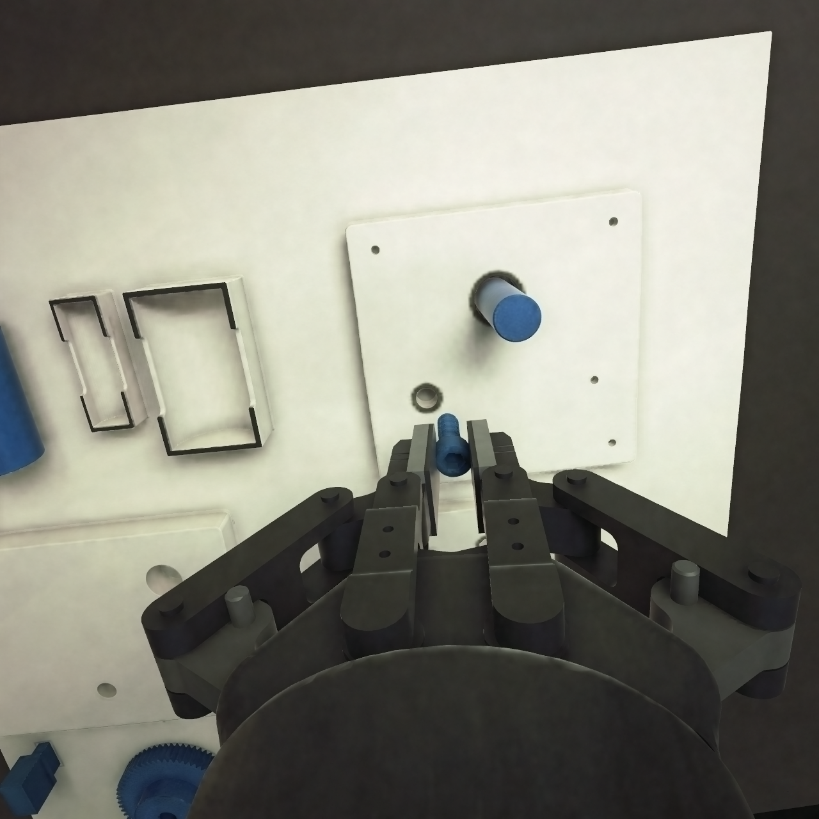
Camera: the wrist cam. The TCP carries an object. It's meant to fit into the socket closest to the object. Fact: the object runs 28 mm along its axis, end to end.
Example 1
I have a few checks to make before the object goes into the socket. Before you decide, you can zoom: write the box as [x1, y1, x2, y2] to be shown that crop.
[400, 380, 500, 480]
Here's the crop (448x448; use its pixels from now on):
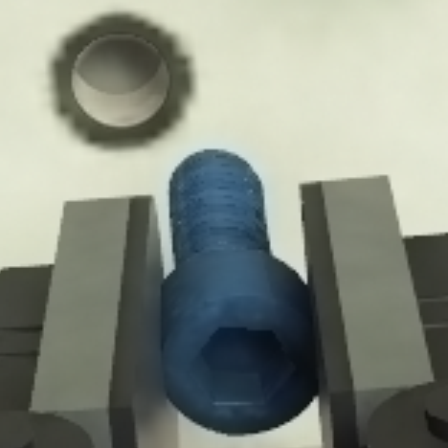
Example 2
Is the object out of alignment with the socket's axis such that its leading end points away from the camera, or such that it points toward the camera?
Toward
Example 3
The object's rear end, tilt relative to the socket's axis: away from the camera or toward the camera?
Away
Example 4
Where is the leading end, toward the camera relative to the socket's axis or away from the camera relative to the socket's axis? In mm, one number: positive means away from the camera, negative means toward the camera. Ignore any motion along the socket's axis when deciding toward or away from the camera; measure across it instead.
3.0
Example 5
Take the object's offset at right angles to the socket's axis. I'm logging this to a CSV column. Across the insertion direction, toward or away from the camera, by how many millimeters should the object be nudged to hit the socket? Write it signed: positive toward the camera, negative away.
3.0
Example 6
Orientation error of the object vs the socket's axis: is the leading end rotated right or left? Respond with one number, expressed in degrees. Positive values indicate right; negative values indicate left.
1.5
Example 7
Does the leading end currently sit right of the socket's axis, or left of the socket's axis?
Right
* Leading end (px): (215, 190)
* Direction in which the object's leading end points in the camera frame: [-0.01, -0.45, 0.89]
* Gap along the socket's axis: 23.2 mm
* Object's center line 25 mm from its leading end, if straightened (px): (241, 310)
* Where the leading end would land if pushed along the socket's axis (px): (195, 100)
